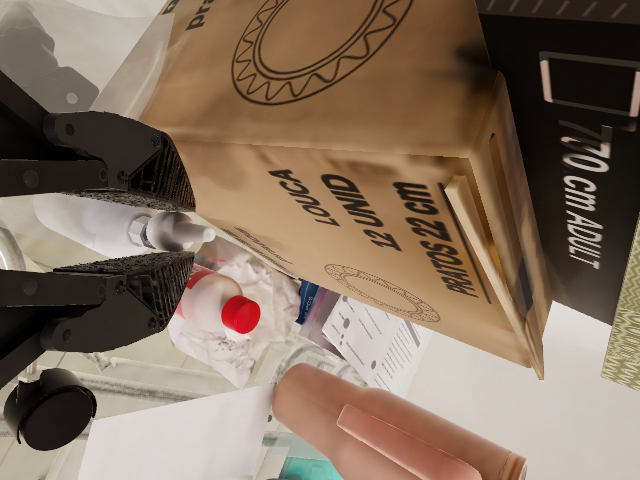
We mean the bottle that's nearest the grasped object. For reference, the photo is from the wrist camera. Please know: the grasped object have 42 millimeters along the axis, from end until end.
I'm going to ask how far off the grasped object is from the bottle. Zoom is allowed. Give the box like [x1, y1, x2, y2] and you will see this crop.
[110, 190, 240, 320]
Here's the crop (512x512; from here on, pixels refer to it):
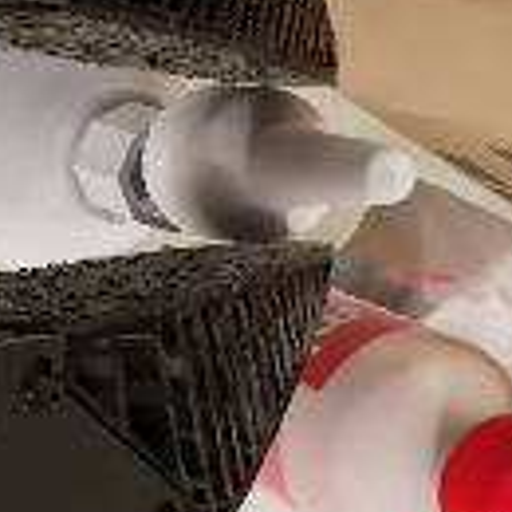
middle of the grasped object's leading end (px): [218, 162]
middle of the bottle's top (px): [175, 175]
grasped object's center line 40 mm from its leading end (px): [384, 173]
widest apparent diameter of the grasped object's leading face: 156 px
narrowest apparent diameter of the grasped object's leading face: 151 px
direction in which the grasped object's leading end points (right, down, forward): [-0.72, -0.05, 0.70]
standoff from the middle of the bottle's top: 1.7 mm
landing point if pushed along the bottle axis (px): [211, 159]
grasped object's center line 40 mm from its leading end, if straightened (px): [412, 226]
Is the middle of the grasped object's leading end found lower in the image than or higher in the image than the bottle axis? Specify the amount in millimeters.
higher, 3.2 mm
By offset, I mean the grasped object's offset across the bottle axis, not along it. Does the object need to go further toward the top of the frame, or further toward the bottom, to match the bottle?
Further toward the bottom
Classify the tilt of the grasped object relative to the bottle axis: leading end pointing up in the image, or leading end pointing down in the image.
down
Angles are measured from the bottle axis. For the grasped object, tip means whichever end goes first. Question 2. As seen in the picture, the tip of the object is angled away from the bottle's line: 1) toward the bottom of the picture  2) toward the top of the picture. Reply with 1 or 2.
1
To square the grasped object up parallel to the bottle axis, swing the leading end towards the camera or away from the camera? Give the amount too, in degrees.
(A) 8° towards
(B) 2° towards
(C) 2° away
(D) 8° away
A
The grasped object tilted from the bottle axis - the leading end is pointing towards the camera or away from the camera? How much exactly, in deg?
away, 8°
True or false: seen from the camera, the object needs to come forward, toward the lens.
True
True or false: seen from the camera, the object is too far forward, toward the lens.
False
